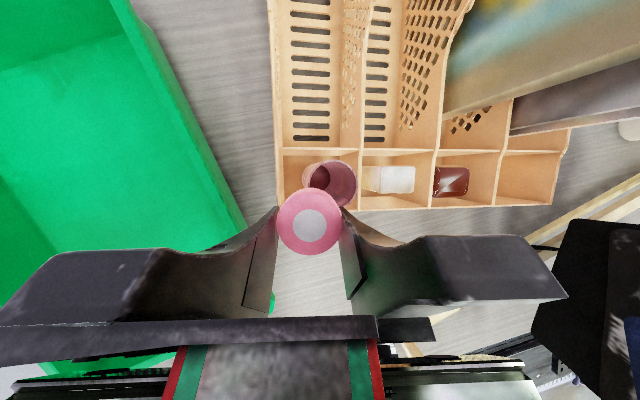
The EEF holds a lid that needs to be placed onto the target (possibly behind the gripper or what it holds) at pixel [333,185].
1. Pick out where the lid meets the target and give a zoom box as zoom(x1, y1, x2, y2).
zoom(230, 140, 410, 320)
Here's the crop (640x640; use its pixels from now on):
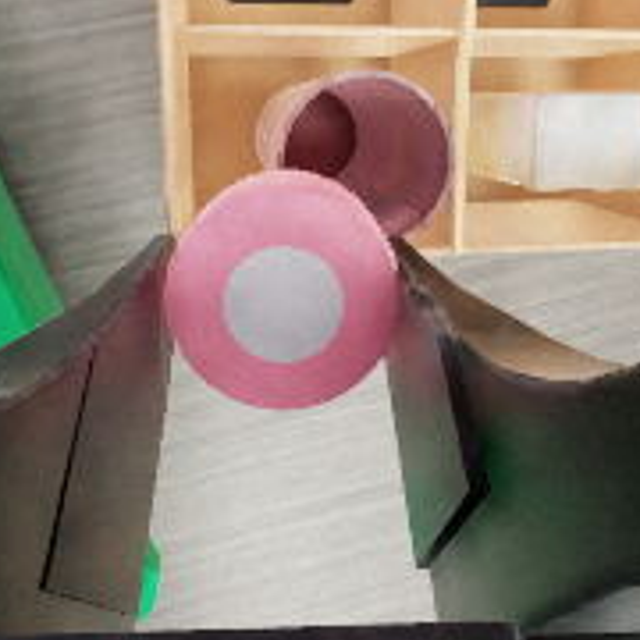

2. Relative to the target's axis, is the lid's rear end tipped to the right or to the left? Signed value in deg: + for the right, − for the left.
-6

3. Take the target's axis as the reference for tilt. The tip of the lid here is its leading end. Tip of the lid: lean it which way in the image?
Left

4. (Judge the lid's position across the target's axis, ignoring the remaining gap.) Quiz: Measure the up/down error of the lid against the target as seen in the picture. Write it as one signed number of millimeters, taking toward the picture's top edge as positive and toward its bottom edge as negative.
-23 mm

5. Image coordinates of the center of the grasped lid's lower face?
[286, 270]

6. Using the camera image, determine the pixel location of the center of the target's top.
[367, 162]

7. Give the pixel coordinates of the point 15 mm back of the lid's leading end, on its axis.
[284, 289]

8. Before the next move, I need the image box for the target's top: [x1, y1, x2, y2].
[277, 69, 455, 251]

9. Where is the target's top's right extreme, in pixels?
[456, 161]

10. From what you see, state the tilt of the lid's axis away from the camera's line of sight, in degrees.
14 deg

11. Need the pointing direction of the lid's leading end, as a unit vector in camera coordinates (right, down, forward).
[-0.03, -0.16, 0.99]

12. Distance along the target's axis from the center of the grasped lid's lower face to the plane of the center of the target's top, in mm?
Can't tell exactly from nearly end-on: about 0 to 10 mm. A side view would settle it.

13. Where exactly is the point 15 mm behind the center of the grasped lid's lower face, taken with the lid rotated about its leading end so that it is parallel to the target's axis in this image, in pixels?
[293, 289]

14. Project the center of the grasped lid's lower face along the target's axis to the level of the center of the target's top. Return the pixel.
[283, 263]
